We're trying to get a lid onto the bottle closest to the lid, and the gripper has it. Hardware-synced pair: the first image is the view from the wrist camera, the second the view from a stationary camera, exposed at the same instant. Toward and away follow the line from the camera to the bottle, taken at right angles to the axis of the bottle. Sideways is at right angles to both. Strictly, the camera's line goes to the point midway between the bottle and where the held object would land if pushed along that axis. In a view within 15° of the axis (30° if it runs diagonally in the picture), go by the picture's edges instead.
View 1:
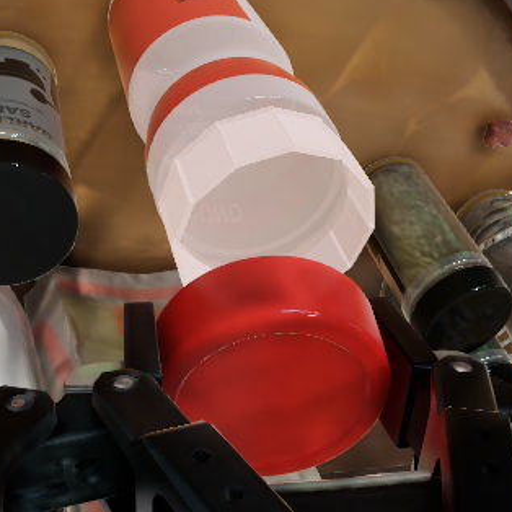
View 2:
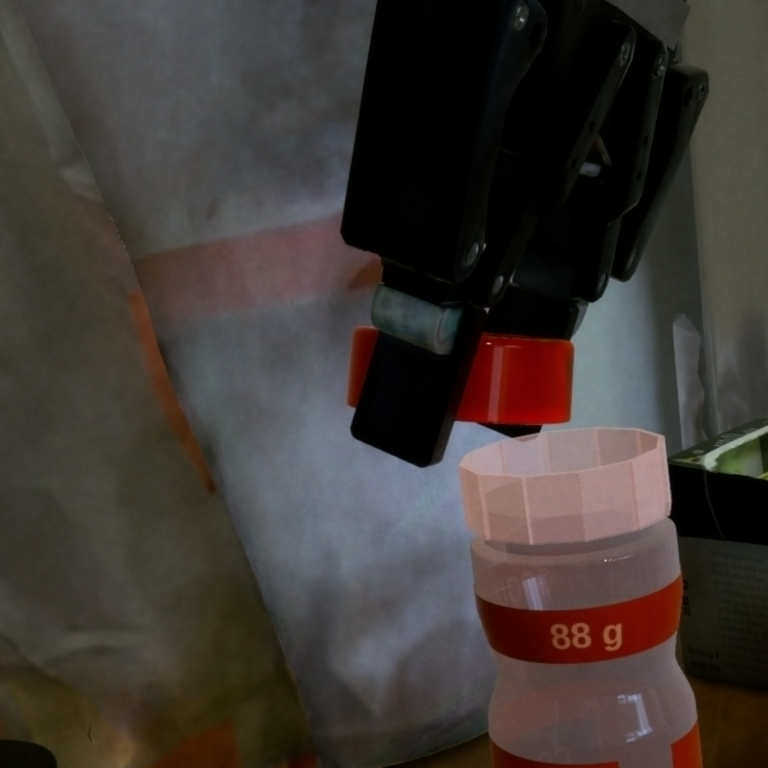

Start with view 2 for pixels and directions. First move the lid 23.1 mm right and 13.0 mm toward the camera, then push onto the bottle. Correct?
Not yet. Swing the lid's back end 11° left and 6° toward the camera, pivoting on its leading end. Then make that move, and push it straight on.
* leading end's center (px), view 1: [264, 347]
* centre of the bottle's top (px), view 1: [278, 237]
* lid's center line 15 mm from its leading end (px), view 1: [271, 392]
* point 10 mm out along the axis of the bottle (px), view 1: [292, 267]
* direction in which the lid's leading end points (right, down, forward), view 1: [0.05, -0.60, 0.80]
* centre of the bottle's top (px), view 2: [561, 450]
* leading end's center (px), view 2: [458, 412]
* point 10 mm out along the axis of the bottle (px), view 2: [556, 408]
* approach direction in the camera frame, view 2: [0.14, 0.98, 0.15]
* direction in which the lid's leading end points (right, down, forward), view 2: [-0.07, 1.00, 0.05]
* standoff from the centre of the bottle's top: 9.5 mm
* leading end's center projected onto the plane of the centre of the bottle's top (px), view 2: [463, 451]
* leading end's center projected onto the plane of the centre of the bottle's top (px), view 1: [253, 318]
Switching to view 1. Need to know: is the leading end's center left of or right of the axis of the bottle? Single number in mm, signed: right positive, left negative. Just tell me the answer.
-12.6
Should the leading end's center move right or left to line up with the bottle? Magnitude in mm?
right, 12.6 mm
